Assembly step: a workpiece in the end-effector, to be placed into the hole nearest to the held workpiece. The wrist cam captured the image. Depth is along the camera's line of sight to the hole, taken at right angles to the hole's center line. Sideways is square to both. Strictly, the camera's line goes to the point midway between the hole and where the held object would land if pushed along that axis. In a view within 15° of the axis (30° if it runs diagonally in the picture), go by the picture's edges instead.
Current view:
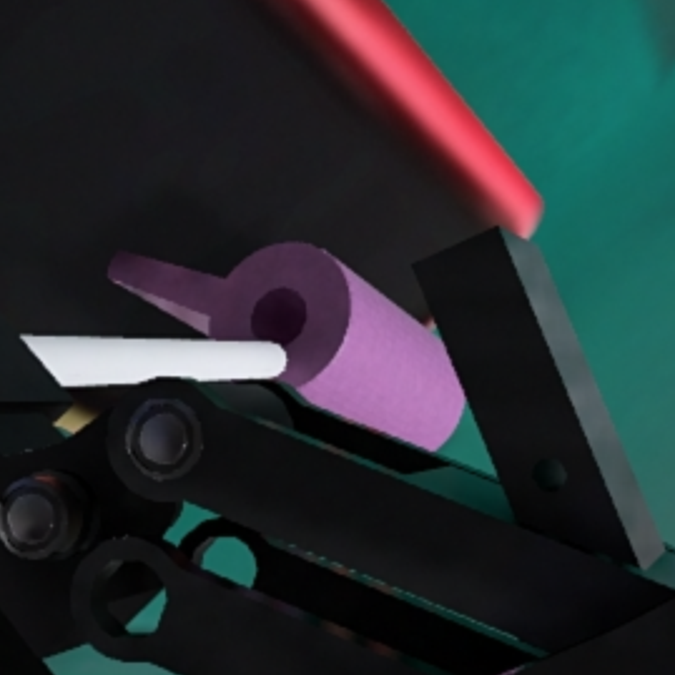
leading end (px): [271, 360]
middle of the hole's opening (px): [278, 317]
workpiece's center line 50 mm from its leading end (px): [115, 361]
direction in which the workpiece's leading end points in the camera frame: [0.20, -0.01, 0.98]
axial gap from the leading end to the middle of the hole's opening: 2 mm
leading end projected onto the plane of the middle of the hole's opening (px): [277, 363]
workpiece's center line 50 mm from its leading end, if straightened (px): [45, 226]
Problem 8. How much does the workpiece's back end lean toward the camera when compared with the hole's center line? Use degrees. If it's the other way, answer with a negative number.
18
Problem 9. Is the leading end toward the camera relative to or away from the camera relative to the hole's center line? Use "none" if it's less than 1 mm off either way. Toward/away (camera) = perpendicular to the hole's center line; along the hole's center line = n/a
toward
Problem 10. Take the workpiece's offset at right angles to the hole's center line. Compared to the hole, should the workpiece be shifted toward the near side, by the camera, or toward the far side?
Toward the far side, 4 mm.
